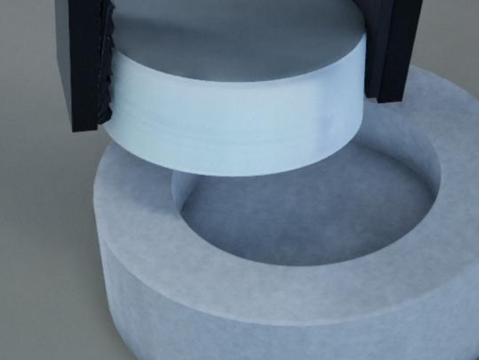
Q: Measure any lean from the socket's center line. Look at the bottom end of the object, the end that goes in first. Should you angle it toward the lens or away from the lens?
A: away
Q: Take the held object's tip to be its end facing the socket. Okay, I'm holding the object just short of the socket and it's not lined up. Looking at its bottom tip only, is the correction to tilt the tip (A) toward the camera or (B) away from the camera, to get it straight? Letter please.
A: B
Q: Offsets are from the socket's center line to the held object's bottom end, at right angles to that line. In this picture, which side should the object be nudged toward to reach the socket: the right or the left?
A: It should be nudged toward the right.
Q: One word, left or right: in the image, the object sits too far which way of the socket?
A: left
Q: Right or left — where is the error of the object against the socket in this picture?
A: Left
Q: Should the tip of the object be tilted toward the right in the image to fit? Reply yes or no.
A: yes
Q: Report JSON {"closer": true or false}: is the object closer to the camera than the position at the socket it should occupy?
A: {"closer": false}
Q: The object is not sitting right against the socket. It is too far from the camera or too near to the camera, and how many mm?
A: Too far from the camera, by 13 mm.
